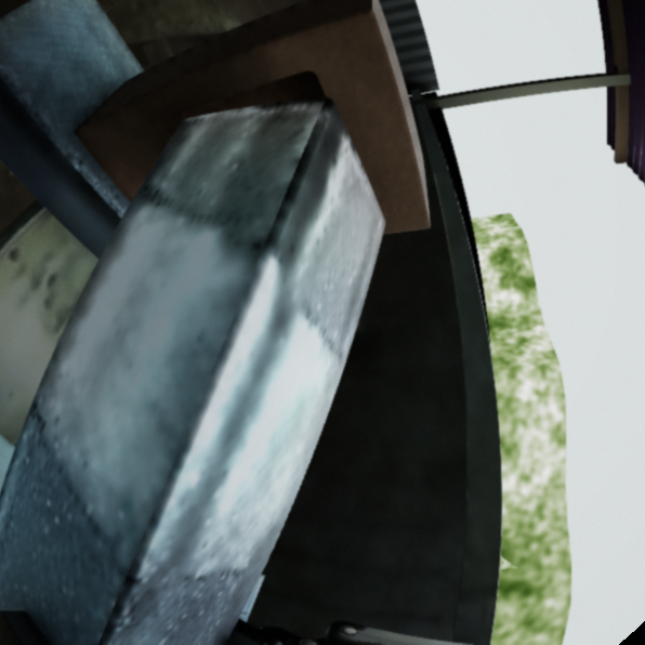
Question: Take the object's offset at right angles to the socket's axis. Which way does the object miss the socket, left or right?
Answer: right

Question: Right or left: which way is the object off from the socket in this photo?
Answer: It's off to the right.

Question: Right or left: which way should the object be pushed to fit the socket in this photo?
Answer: It should be pushed to the left.

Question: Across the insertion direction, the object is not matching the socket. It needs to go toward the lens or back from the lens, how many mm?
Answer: Back from the lens, 8.7 mm.

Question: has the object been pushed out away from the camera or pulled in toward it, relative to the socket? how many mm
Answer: pulled in toward the camera, 8.7 mm

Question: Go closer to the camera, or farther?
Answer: Farther.

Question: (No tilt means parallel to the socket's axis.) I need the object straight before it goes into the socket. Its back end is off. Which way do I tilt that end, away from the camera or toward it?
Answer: Toward the camera.

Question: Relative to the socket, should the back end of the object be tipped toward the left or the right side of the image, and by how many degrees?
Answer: Toward the right side, 4.3 degrees
